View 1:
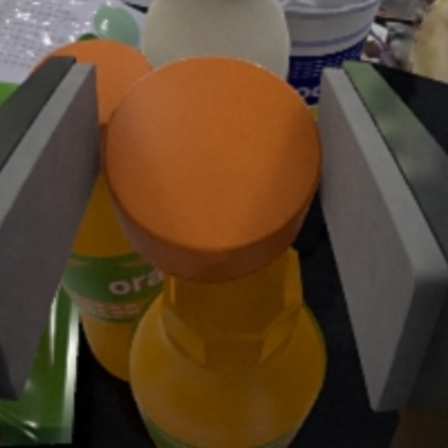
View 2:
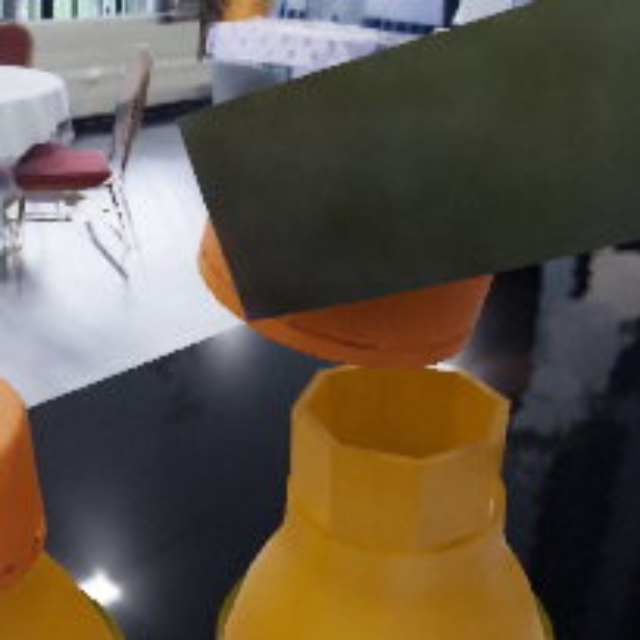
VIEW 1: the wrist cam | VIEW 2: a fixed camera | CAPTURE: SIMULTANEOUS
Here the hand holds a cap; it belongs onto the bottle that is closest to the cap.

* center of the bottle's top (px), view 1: (232, 277)
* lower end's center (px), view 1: (210, 191)
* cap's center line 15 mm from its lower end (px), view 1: (212, 151)
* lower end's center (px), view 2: (334, 291)
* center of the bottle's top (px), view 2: (403, 405)
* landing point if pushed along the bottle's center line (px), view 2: (330, 408)
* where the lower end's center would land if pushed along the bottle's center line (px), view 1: (210, 240)

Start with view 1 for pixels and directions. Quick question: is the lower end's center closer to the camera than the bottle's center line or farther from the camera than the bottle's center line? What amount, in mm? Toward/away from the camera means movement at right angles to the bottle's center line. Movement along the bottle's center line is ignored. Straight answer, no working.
farther, 7.8 mm

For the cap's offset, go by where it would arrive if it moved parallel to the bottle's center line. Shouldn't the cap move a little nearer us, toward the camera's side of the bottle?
Yes

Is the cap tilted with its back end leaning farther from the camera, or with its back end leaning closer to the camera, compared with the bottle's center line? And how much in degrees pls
closer, 14°

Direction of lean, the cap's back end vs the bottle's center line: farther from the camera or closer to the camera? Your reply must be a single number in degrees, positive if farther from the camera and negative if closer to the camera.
-14

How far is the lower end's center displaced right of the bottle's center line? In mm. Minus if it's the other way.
-4.3

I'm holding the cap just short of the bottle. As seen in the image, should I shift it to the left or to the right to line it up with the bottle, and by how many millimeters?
To the right, 4.3 mm
